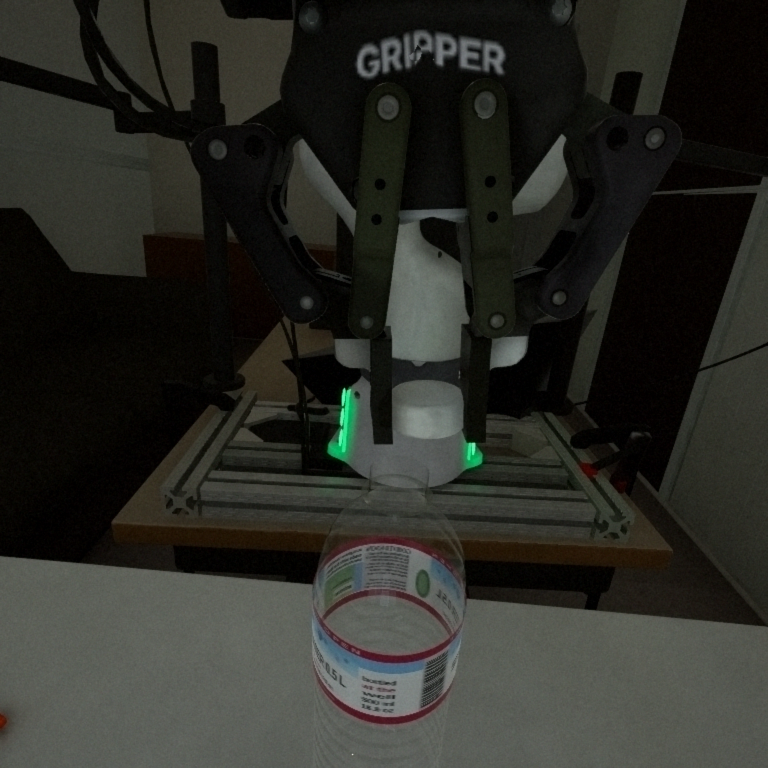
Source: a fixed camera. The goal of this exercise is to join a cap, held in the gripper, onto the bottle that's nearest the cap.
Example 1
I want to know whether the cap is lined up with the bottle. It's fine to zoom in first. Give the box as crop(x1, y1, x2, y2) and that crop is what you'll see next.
crop(310, 350, 490, 530)
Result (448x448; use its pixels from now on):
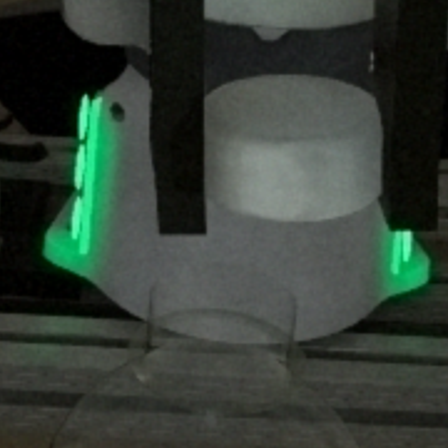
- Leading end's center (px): (289, 177)
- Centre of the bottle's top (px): (223, 298)
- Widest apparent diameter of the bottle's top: 148 px
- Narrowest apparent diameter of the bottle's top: 76 px
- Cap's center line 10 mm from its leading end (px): (290, 115)
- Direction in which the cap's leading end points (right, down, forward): [0.02, 0.93, 0.37]
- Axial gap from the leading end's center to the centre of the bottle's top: 19.4 mm
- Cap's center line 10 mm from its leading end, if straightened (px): (296, 115)
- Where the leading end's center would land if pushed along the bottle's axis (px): (275, 291)
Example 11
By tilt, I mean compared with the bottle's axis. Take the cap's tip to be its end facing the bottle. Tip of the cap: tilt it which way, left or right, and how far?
5° to the left
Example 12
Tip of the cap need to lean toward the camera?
Yes
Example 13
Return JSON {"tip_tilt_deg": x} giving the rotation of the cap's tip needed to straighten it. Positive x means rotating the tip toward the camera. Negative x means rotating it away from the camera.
{"tip_tilt_deg": 2}
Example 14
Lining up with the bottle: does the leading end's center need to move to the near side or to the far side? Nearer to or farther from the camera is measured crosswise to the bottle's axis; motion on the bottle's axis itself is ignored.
Near side
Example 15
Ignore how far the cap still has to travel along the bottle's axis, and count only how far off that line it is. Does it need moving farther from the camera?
No.
